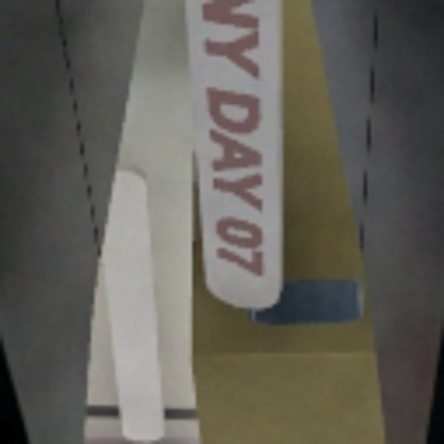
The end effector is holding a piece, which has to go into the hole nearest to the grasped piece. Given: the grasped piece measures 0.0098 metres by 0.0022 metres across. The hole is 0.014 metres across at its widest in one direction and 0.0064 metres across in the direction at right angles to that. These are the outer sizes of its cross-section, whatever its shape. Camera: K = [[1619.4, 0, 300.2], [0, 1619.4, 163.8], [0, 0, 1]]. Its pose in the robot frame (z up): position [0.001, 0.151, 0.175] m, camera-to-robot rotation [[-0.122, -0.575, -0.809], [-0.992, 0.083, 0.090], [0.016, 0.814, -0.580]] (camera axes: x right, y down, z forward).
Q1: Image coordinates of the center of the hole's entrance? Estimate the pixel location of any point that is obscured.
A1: (305, 301)
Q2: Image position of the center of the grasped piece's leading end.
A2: (244, 302)
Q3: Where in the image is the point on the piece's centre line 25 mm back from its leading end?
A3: (240, 192)
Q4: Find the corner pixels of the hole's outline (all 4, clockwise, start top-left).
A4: (251, 282), (357, 279), (359, 321), (251, 324)
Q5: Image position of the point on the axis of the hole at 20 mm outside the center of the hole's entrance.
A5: (305, 217)
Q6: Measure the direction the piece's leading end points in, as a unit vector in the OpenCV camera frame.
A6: [-0.01, 0.59, 0.81]
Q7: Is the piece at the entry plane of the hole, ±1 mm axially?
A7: Yes
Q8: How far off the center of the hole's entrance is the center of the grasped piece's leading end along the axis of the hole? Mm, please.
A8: 0 mm
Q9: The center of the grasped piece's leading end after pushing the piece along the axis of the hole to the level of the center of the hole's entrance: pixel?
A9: (244, 303)
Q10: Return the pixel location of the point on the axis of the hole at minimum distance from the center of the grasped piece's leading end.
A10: (305, 300)
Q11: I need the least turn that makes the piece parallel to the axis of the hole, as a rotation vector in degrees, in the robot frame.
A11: [0, -1, 0]
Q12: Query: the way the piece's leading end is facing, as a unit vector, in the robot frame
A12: [-0.99, 0.13, 0.01]
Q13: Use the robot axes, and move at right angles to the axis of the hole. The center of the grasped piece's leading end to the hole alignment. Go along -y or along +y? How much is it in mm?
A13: 8 mm -y
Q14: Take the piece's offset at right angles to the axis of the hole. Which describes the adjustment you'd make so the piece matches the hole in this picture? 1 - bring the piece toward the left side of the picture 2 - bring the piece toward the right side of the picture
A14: 2
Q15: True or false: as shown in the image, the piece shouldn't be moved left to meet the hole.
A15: True
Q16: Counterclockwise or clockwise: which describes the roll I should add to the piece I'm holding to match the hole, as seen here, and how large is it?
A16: Counterclockwise, 14.4°.
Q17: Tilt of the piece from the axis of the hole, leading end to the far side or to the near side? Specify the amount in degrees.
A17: 0.8° to the near side
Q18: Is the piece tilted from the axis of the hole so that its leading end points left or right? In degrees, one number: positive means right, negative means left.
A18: -0.5
